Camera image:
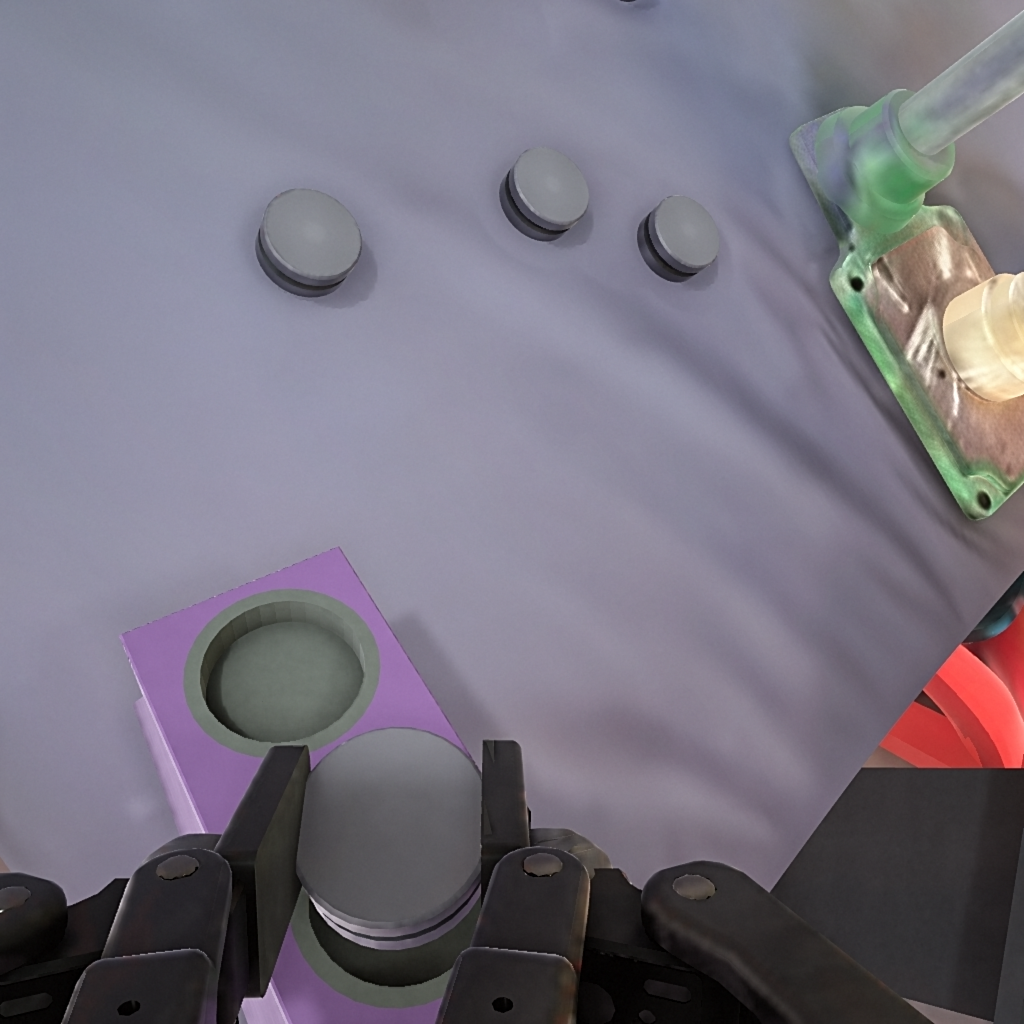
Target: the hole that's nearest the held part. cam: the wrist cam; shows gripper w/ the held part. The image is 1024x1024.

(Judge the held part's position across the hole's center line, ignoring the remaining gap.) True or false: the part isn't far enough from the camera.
True
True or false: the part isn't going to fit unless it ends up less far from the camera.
False
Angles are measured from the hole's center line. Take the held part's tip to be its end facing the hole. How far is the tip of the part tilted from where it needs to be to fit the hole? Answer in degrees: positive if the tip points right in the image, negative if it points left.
+6°
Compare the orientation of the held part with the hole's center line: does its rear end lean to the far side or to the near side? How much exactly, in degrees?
near side, 1 degree
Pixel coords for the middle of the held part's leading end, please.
(398, 851)
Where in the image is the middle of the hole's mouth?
(400, 885)
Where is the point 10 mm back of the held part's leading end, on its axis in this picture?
(394, 831)
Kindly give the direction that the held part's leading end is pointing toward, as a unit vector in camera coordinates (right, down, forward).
[-0.02, 0.63, 0.78]
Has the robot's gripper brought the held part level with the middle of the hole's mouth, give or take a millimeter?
no
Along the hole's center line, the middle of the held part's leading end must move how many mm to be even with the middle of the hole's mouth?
26.1 mm
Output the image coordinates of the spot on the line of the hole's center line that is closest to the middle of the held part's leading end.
(404, 839)
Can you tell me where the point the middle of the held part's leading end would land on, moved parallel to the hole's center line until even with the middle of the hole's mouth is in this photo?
(395, 895)
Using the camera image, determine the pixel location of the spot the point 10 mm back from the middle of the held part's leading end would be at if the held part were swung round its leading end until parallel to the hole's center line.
(400, 831)
